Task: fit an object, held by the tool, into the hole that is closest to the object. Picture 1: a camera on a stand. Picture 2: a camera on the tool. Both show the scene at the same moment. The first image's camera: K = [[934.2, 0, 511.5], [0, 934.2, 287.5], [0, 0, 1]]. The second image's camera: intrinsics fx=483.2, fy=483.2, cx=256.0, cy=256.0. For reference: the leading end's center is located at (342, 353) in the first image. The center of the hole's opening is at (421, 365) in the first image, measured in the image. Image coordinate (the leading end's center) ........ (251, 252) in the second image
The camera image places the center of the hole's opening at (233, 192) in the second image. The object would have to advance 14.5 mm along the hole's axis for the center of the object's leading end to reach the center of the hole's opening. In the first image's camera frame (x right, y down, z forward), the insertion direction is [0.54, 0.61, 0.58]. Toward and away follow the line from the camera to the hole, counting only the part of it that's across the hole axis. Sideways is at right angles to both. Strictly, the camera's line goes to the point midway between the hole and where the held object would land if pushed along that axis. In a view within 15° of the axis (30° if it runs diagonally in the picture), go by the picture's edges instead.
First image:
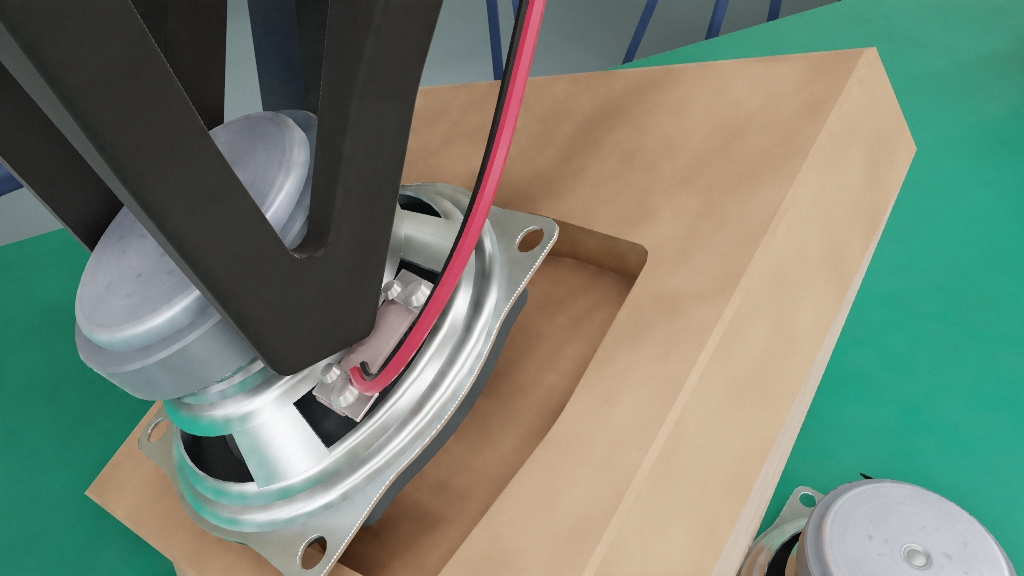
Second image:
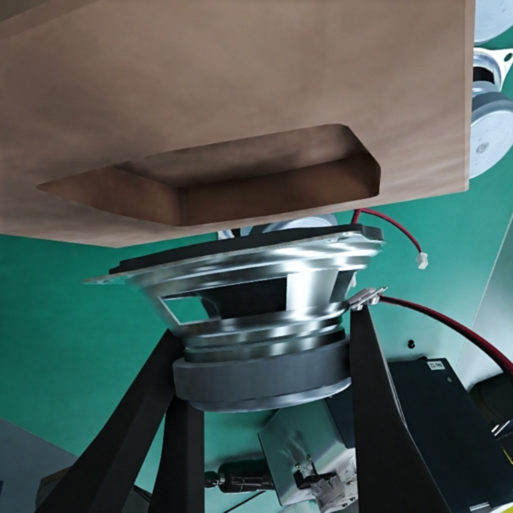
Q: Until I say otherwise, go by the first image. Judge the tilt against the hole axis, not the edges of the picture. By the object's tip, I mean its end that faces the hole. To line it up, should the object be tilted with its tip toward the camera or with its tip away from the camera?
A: Tilt it 3° with its tip toward the camera.
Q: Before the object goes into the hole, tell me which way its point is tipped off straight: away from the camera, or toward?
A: Away
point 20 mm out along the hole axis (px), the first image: (348, 295)
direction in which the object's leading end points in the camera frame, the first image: [0.52, 0.58, 0.62]
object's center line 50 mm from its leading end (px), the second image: (279, 450)
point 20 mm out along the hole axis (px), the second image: (240, 272)
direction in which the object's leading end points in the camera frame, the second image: [-0.14, -0.99, 0.10]
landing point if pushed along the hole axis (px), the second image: (246, 197)
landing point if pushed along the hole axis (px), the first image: (396, 401)
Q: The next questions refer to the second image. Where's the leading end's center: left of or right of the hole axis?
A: right
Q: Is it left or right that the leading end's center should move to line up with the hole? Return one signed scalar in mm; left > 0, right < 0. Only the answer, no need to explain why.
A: +3
